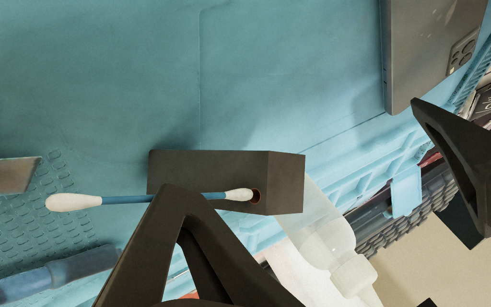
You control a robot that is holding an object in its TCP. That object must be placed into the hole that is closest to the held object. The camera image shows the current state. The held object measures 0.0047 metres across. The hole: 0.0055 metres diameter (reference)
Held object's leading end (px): (251, 194)
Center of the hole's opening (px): (254, 196)
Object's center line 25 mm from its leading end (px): (201, 196)
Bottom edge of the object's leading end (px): (251, 199)
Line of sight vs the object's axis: 42°
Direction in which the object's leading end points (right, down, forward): [0.68, 0.04, 0.73]
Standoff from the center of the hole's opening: 0.17 cm
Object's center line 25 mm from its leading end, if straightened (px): (205, 195)
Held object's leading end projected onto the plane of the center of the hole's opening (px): (254, 194)

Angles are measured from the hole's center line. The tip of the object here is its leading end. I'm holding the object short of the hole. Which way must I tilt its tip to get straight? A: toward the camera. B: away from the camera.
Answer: B

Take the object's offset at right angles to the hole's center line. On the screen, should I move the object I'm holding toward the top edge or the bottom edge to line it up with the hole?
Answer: bottom

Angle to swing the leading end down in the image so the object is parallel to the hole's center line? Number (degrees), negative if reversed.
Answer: +1
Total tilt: 5°
